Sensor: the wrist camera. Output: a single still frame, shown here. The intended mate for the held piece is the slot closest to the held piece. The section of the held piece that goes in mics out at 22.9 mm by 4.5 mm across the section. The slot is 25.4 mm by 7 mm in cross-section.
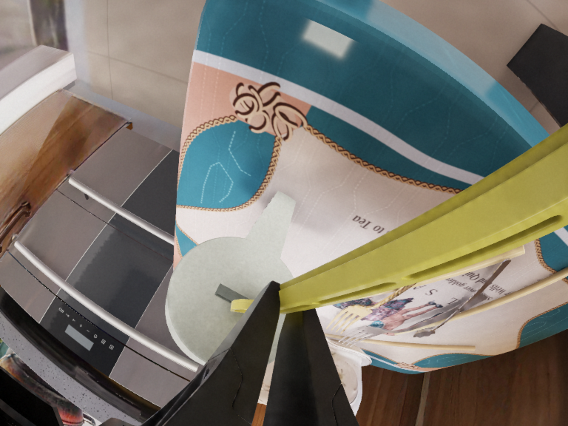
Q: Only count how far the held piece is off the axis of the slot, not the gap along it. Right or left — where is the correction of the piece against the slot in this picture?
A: Left
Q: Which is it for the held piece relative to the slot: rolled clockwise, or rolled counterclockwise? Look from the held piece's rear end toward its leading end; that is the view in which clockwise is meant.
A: counterclockwise
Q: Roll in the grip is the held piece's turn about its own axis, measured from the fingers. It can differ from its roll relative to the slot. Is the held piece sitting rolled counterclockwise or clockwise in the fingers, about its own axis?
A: counterclockwise
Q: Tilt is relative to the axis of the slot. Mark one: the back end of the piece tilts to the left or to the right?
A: left
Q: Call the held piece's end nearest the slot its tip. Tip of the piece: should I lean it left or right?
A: Left.
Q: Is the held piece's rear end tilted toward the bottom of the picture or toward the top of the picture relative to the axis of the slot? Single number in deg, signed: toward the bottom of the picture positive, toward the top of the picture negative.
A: 6
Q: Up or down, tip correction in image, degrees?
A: Down 6°
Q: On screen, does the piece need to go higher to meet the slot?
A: Yes
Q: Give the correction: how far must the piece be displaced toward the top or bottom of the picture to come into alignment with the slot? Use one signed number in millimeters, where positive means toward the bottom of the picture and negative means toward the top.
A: -5 mm
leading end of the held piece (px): (249, 310)
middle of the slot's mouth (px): (238, 300)
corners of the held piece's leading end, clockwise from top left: (230, 302), (269, 308), (268, 317), (229, 311)
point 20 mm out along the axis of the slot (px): (251, 291)
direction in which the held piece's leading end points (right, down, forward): [-0.38, 0.39, 0.84]
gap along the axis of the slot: 2 mm
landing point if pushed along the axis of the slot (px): (248, 310)
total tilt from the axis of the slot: 7°
